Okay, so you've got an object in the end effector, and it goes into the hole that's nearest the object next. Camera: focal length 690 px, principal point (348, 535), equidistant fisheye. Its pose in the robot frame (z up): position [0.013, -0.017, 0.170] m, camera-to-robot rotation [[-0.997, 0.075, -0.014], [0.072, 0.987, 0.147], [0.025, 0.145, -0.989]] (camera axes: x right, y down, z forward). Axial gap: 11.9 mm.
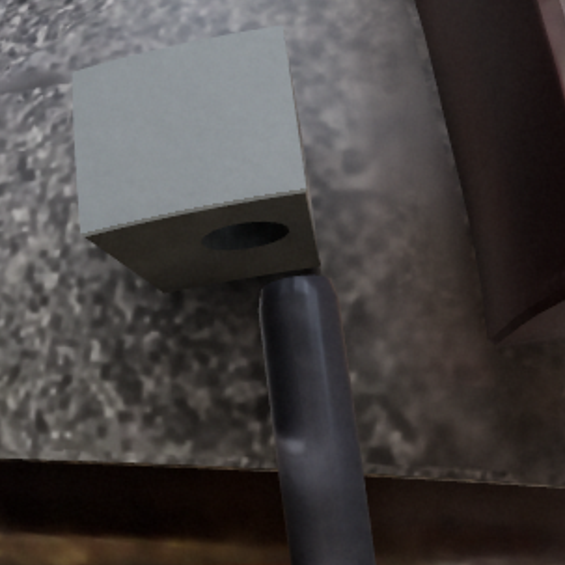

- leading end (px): (296, 285)
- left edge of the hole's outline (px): (200, 243)
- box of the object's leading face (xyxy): [259, 273, 333, 296]
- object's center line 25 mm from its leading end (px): (312, 409)
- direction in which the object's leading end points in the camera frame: [-0.13, -0.99, -0.08]
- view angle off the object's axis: 74°
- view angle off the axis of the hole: 73°
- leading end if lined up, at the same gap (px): (252, 292)
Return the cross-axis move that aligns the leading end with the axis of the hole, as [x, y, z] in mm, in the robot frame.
[8.8, 0.6, -0.2]
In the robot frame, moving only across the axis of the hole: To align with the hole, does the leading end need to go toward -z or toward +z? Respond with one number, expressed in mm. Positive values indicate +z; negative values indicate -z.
-0.2
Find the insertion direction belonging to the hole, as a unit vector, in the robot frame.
[0.07, -1.00, 0.00]
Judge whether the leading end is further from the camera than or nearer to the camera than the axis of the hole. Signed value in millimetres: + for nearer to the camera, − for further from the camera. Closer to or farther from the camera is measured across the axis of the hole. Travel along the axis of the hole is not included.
0.7
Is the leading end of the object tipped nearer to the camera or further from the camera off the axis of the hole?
further
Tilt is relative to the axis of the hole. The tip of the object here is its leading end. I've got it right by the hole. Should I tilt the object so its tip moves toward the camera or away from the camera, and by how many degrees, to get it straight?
Tip toward the camera, 4°
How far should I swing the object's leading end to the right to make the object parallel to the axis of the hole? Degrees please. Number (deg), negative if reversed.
-1
